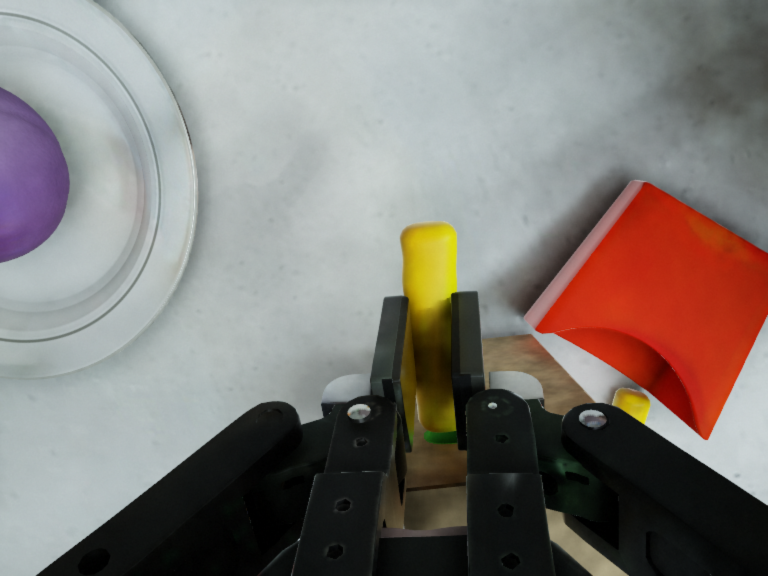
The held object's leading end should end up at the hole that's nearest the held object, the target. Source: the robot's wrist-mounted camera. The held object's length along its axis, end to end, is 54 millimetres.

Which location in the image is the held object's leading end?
[445, 426]
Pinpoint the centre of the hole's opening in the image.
[454, 433]
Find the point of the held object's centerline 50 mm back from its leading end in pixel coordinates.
[428, 239]
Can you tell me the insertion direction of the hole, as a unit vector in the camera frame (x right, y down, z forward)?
[0.11, 0.98, 0.17]
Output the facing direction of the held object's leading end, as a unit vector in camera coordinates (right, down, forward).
[0.10, 0.97, 0.22]
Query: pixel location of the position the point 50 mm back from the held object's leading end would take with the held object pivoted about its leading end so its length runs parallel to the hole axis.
[427, 238]
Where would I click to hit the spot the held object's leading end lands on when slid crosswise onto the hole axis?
[453, 425]
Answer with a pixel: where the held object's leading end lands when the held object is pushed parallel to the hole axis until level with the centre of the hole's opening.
[446, 435]
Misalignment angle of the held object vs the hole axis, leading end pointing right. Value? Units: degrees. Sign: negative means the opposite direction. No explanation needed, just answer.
0
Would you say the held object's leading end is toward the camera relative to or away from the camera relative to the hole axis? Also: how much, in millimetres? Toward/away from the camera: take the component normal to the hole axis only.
Toward, 0.5 mm
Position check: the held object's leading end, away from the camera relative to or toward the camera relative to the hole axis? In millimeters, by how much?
Toward, 0.5 mm
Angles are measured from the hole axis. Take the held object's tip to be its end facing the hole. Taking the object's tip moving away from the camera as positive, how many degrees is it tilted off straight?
3°
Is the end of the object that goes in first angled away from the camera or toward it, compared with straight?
away
